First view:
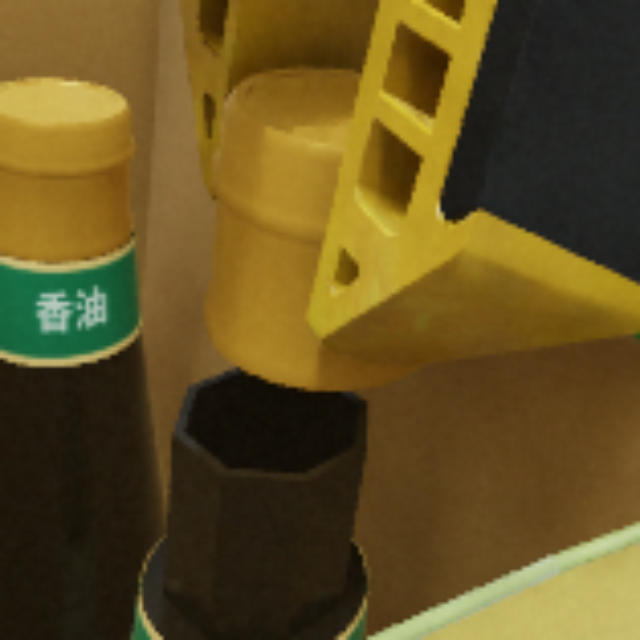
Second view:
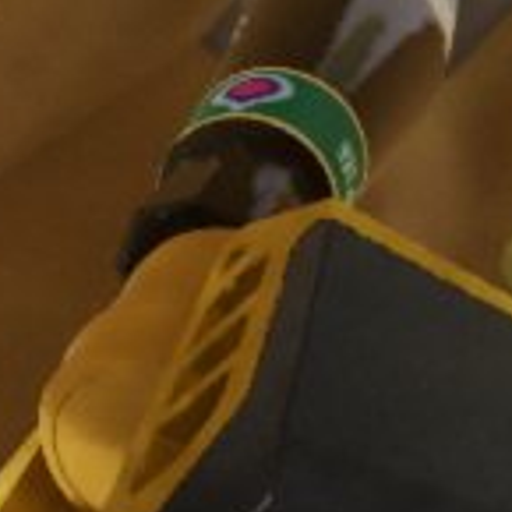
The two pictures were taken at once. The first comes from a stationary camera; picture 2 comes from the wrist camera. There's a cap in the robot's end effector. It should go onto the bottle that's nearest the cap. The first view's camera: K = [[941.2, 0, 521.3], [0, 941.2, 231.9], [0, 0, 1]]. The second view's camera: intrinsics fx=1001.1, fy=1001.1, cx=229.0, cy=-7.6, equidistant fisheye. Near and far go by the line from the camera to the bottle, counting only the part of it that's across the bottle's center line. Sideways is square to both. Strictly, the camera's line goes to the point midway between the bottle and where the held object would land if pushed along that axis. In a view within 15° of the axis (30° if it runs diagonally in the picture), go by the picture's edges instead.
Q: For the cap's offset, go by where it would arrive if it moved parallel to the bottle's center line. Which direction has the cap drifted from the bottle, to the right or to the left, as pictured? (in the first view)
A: It has drifted to the right.
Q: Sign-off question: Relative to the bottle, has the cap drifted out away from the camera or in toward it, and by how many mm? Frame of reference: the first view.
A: Out away from the camera, 8 mm
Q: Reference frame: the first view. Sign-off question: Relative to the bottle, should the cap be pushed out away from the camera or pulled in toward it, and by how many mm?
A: In toward the camera, 8 mm
